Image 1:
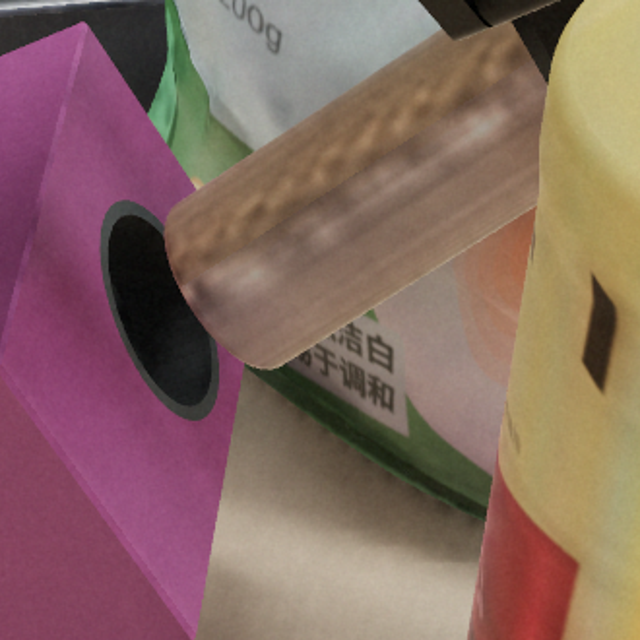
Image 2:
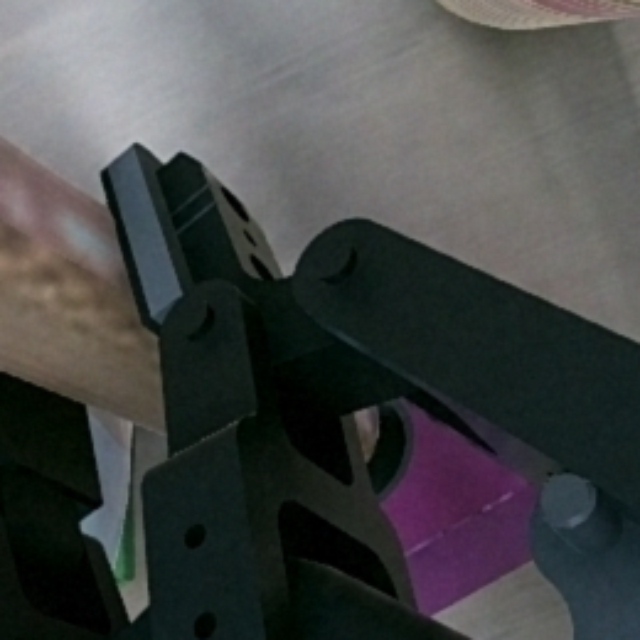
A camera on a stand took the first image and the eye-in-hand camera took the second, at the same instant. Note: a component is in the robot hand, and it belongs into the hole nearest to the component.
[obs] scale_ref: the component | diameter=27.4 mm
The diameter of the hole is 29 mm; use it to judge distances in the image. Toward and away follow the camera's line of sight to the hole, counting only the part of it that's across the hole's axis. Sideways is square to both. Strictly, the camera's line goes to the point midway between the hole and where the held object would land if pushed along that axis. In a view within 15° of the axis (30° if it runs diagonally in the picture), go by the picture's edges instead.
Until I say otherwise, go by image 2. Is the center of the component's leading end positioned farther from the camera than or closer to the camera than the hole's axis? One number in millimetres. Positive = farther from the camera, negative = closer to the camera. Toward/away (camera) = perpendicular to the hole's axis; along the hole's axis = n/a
+0.5
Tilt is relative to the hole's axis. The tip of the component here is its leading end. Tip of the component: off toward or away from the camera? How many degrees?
Away, 9°
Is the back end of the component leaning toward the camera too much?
Yes
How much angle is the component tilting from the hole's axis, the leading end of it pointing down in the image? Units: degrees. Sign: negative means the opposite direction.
-7
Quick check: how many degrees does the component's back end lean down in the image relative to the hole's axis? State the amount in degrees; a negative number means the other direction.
+7
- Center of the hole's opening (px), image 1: (160, 310)
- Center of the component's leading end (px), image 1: (222, 289)
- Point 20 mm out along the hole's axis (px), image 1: (282, 263)
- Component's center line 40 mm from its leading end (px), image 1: (444, 145)
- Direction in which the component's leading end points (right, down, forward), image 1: [-0.76, 0.48, 0.43]
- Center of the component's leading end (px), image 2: (324, 431)
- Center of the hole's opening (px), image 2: (346, 451)
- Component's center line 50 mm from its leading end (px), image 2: (190, 360)
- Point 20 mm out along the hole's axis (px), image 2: (302, 412)
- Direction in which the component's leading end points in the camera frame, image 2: [0.45, 0.26, 0.86]
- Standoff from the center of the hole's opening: 9.8 mm
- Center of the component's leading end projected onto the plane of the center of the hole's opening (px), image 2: (345, 450)
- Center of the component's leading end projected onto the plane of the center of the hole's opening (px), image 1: (162, 311)
